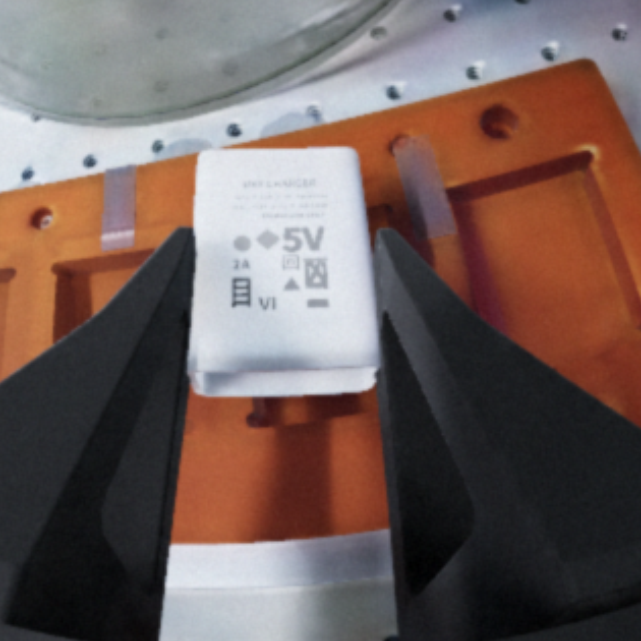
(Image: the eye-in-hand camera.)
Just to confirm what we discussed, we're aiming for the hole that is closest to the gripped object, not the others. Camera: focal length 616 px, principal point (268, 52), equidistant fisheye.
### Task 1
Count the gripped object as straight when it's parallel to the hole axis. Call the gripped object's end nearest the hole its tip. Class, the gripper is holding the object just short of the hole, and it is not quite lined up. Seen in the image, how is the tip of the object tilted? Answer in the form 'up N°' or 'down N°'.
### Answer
down 2°

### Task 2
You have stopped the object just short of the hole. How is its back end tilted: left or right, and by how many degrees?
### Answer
Right, 15°

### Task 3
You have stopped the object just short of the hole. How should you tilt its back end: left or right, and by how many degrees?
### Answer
Left, 15°

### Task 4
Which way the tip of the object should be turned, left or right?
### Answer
It should be turned to the right.

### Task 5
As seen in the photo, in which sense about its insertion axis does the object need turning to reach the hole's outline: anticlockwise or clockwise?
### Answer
anticlockwise

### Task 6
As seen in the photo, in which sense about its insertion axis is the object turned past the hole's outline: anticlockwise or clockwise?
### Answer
clockwise

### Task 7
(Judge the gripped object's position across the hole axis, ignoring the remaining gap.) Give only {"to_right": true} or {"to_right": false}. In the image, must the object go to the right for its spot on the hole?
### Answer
{"to_right": true}

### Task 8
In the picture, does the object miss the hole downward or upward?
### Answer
It misses upward in the picture.

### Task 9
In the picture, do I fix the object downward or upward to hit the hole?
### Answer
Fix it downward in the picture.
